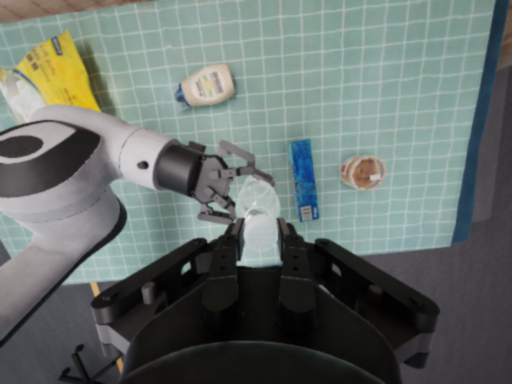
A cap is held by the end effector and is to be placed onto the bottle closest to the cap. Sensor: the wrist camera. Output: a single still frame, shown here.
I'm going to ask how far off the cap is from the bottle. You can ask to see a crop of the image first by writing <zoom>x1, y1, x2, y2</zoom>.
<zoom>210, 160, 310, 260</zoom>
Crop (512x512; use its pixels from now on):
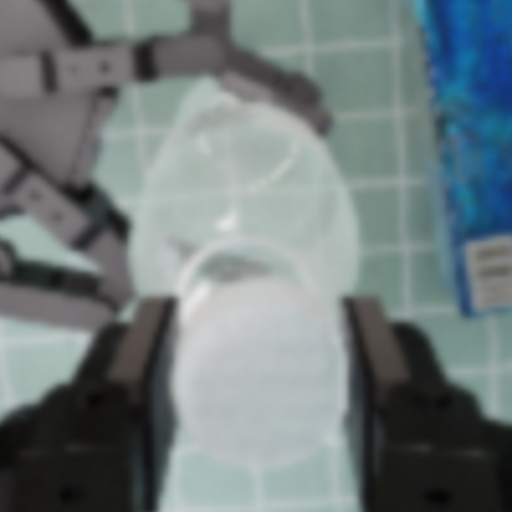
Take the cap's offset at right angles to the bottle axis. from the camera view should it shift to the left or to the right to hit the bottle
to the left
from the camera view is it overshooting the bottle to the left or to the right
to the right
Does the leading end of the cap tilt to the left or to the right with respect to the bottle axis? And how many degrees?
right, 1°
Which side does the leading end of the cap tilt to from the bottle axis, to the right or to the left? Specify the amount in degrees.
right, 1°
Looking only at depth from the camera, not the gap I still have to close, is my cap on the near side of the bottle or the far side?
It's on the near side.
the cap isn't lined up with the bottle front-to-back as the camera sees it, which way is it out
forward, toward the camera
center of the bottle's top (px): x=245, y=328
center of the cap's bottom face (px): x=259, y=355
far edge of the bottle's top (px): x=246, y=388
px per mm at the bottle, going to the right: 5.0
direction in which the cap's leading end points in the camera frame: [0.03, -0.22, 0.98]
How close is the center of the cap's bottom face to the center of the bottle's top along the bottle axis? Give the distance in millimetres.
Unclear at this size: roughly 12 to 31 mm. A closer look would settle it.
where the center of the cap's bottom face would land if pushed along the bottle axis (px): x=258, y=318
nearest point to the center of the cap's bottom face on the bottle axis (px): x=245, y=366
